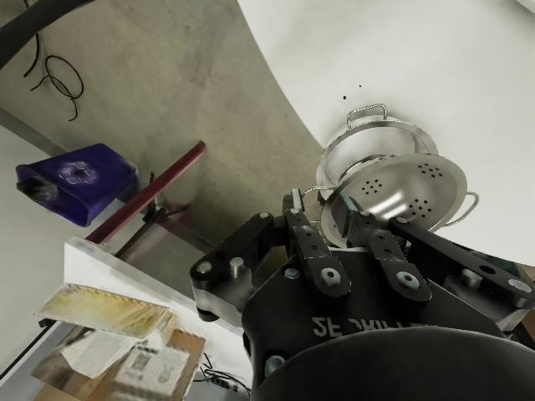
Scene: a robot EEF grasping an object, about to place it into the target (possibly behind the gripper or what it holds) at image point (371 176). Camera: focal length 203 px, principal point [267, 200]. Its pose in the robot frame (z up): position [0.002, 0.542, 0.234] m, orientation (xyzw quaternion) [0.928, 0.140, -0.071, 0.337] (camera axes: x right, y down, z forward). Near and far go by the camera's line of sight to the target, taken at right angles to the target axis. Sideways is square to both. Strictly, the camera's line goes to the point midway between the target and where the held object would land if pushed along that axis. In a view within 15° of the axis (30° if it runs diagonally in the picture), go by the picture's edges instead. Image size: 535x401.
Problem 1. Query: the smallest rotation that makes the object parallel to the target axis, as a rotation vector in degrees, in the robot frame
[0, -12, 0]
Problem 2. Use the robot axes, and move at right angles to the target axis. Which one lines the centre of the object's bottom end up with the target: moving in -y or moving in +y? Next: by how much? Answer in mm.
+y, 3 mm
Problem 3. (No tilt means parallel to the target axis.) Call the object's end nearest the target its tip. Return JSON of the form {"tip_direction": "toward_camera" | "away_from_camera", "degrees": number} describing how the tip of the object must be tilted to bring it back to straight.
{"tip_direction": "away_from_camera", "degrees": 8.0}
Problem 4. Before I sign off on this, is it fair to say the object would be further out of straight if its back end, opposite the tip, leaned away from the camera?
Yes
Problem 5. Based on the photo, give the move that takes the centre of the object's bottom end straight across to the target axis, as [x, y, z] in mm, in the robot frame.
[2.4, 3.2, 0.0]
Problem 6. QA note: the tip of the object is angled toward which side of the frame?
Left
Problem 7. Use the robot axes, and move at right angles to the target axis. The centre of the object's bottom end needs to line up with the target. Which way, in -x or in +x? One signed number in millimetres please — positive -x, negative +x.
-2
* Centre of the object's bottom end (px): [368, 182]
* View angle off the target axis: 32.6°
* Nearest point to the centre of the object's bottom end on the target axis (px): [373, 180]
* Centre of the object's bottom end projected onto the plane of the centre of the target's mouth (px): [367, 178]
